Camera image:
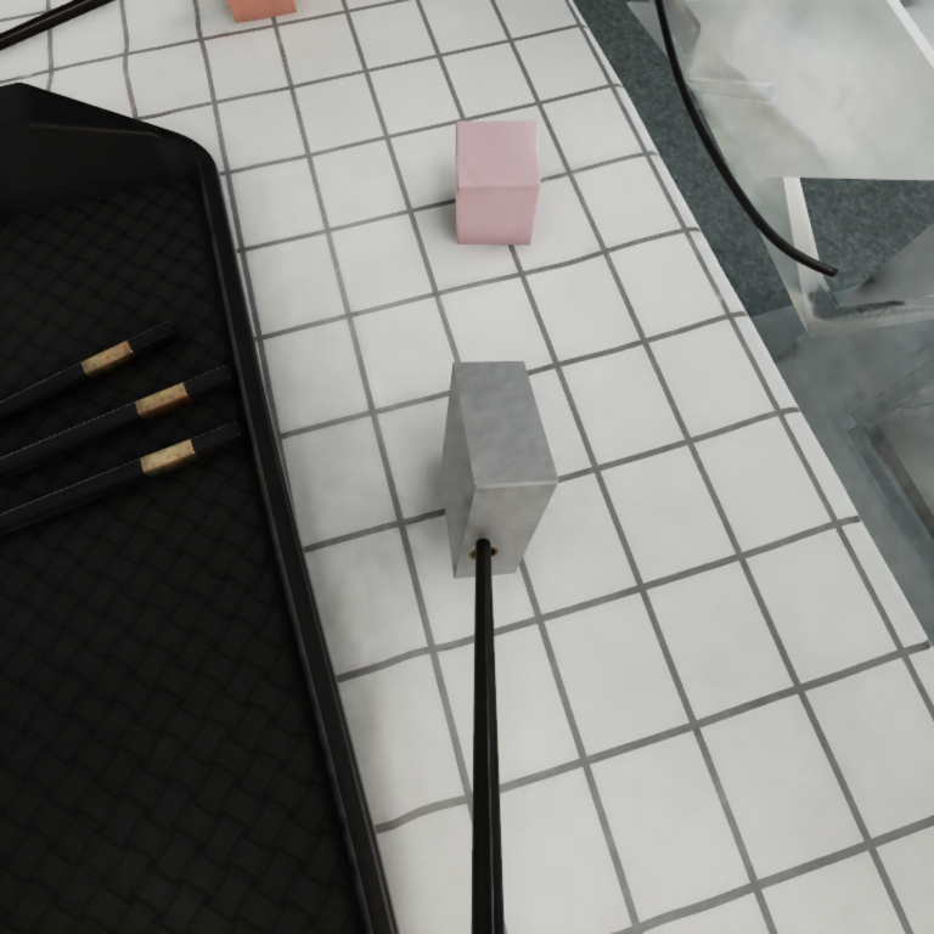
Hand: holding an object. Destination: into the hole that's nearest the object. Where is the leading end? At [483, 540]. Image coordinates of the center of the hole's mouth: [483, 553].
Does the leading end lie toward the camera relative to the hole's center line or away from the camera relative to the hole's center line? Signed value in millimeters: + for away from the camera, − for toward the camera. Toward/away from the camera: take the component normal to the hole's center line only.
-9.2

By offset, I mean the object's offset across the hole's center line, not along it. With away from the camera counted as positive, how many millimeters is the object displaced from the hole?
-9.2 mm

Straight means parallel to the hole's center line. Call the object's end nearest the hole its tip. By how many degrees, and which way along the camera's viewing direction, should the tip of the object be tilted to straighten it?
4.8° toward the camera

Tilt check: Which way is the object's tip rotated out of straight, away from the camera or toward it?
The tip is rotated 4.8° away from the camera.

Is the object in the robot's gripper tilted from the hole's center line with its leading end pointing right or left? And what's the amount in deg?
Right, 8.1°

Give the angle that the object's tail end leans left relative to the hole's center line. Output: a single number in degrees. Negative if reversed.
8.1
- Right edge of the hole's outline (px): [495, 551]
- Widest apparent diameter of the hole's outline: 24 px
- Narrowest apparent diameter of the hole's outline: 10 px
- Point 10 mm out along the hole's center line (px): [489, 586]
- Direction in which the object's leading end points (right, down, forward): [0.01, -0.79, 0.62]
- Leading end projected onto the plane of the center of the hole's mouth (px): [482, 539]
